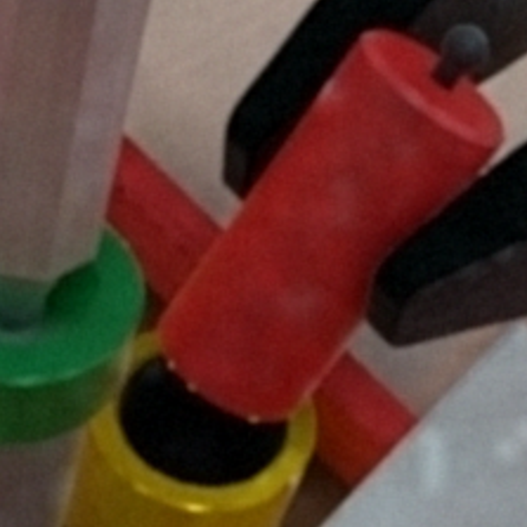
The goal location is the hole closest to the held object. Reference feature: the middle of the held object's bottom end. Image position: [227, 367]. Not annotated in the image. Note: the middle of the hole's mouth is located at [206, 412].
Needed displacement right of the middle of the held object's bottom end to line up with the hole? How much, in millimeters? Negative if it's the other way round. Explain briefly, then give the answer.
Lower end at [227, 367], hole at [206, 412]
Gap along the axis ≈ 6.4 mm
Pushed straight in, it lands at [212, 409]
Its miss has a component of 4.5 px right
Scale that way ≈ 11.37 px/mm
Offset = 4.5 / 11.37 = 0.4 mm
Final answer: -0.4

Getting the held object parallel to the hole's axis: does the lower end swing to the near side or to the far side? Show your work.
If it were straight, the held object would be seen about 38° from end-on
It's seen about 60° from end-on
Its top leans 60 - 38 = 22° to the far side, so its lower end points to the near side
Final answer: far side
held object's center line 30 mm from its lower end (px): [425, 101]
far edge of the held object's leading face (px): [233, 326]
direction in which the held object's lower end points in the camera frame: [-0.61, 0.73, 0.32]
